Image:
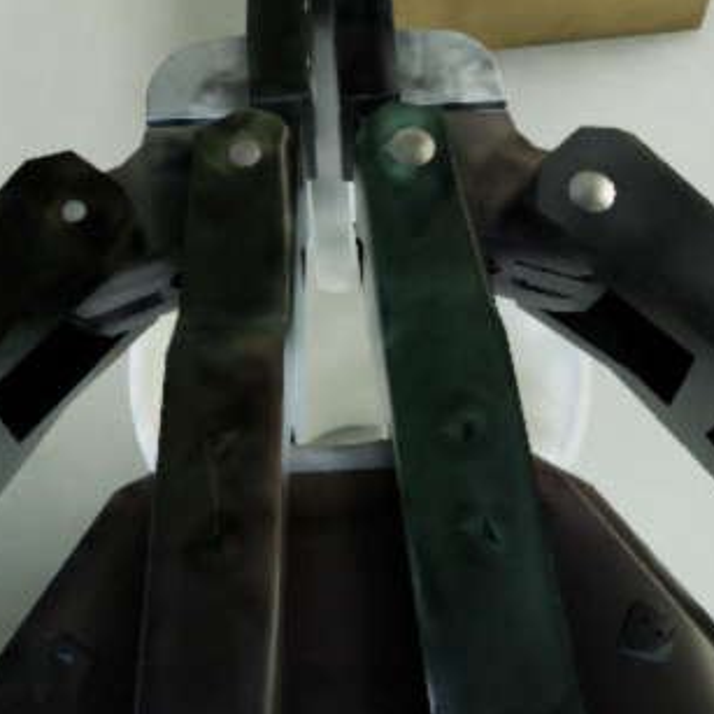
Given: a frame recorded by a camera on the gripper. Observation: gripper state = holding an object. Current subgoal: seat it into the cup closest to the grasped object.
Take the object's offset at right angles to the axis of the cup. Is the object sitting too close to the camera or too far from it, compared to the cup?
Too far
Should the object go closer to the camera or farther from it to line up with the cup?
Closer
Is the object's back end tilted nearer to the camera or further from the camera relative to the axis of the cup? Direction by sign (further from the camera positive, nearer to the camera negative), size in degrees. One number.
-1
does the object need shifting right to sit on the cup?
yes
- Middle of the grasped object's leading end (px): x=335, y=289
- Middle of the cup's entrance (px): x=358, y=346
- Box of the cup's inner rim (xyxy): [144, 161, 575, 580]
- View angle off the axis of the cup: 24 degrees
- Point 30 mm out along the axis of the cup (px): x=356, y=272
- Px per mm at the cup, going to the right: 5.3
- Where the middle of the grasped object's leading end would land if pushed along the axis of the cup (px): x=335, y=295
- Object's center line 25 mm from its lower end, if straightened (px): x=331, y=225
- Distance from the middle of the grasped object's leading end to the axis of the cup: 11 mm
